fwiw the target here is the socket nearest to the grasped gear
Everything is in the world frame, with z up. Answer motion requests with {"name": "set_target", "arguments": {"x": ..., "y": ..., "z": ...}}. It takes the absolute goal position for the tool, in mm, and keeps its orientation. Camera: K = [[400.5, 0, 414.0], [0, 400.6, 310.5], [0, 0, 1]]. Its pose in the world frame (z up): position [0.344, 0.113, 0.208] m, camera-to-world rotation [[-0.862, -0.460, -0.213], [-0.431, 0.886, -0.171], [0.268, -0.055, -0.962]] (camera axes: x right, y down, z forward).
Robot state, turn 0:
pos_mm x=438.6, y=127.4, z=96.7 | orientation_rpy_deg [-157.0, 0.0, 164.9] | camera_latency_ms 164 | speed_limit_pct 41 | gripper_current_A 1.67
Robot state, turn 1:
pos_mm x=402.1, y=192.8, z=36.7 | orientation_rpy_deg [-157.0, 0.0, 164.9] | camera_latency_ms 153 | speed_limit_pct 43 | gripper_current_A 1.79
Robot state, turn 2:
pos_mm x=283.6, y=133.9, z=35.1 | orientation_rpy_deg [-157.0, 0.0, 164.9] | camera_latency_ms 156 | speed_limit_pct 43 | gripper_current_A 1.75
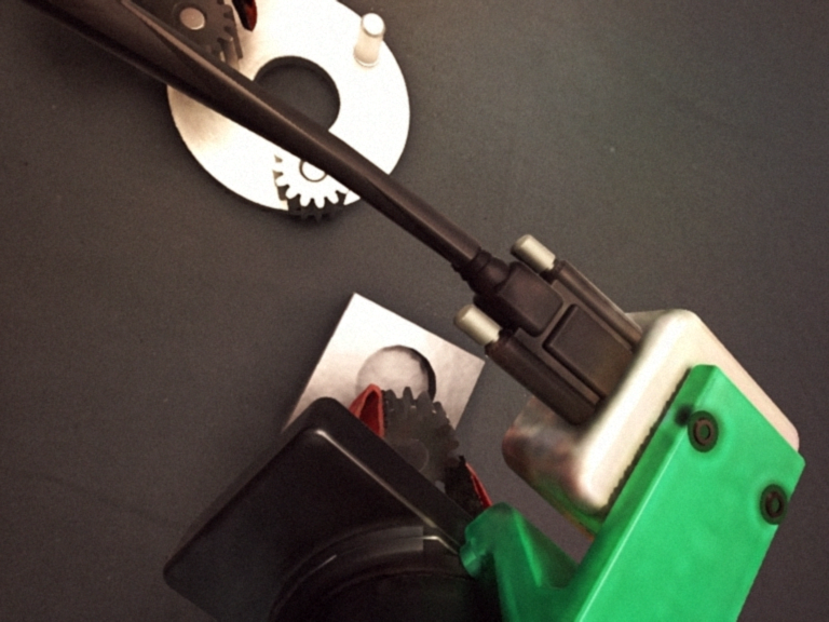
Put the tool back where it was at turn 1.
{"name": "set_target", "arguments": {"x": 402.1, "y": 192.8, "z": 36.7}}
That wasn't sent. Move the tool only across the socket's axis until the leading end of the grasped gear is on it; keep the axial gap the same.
{"name": "set_target", "arguments": {"x": 286.6, "y": 118.0, "z": 35.1}}
